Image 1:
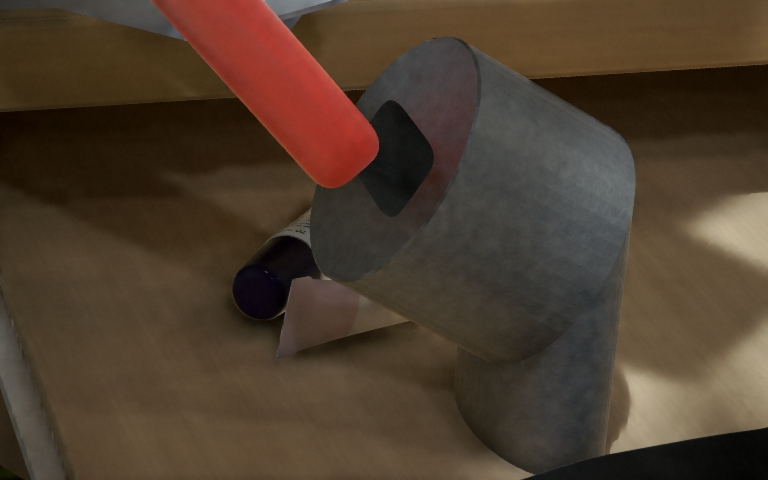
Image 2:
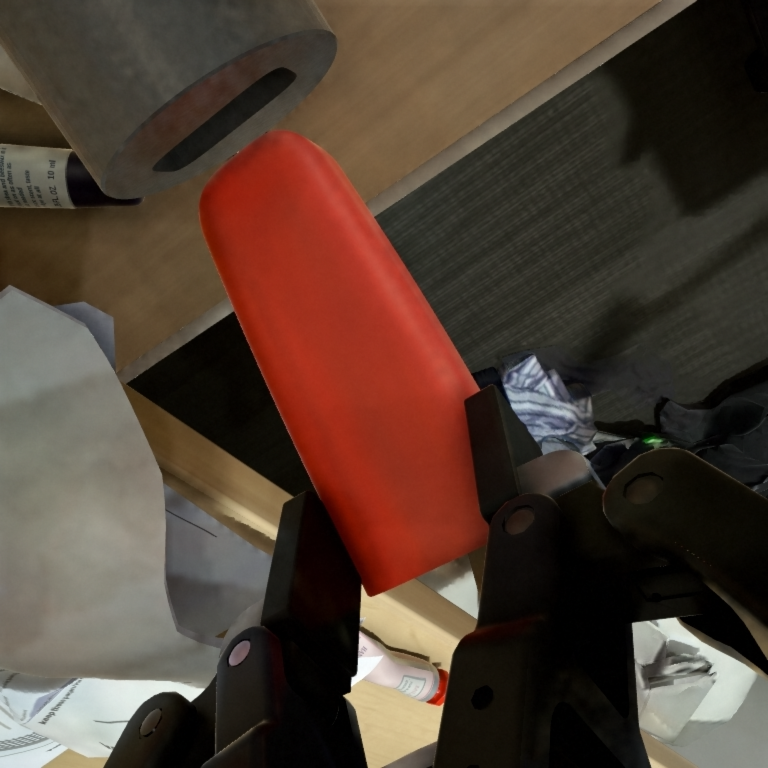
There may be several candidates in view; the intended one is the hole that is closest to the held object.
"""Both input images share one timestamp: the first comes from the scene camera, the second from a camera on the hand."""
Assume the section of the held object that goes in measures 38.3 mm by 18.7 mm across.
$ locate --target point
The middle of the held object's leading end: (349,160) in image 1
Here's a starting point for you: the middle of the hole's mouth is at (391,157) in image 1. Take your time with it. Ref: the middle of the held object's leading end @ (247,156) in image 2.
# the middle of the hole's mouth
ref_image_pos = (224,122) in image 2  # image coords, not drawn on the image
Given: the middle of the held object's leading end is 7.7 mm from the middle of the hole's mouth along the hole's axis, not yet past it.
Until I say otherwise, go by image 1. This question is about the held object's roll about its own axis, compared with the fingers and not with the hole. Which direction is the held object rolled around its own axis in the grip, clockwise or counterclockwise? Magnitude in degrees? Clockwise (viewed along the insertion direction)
3 degrees counterclockwise
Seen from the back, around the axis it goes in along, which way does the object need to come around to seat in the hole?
Clockwise
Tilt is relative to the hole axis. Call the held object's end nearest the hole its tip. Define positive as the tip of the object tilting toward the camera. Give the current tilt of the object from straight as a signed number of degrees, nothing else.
-4
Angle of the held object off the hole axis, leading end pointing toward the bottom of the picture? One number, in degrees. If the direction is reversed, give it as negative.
17
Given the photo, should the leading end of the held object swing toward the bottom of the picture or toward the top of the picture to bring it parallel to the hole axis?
up
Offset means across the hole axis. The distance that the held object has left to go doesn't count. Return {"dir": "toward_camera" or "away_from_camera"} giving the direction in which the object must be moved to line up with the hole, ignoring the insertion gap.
{"dir": "toward_camera"}
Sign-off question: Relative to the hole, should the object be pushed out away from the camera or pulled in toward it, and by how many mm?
In toward the camera, 2.9 mm
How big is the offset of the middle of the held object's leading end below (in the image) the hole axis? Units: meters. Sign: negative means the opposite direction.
0.0053
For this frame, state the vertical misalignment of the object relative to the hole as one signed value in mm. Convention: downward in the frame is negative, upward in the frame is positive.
-5.3 mm
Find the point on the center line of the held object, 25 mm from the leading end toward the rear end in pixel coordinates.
(286,88)
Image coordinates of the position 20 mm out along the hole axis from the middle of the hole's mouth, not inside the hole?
(324,119)
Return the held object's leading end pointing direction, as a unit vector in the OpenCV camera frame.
[0.57, 0.64, 0.51]
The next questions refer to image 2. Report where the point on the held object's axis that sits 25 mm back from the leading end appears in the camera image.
(293,243)
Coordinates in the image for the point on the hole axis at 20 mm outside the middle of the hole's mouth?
(273,197)
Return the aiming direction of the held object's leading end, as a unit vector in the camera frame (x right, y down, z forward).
[-0.47, -0.87, 0.14]
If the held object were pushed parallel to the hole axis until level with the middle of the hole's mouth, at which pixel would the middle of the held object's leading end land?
(228,128)
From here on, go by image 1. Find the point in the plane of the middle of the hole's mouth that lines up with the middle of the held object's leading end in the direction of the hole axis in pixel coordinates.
(375,174)
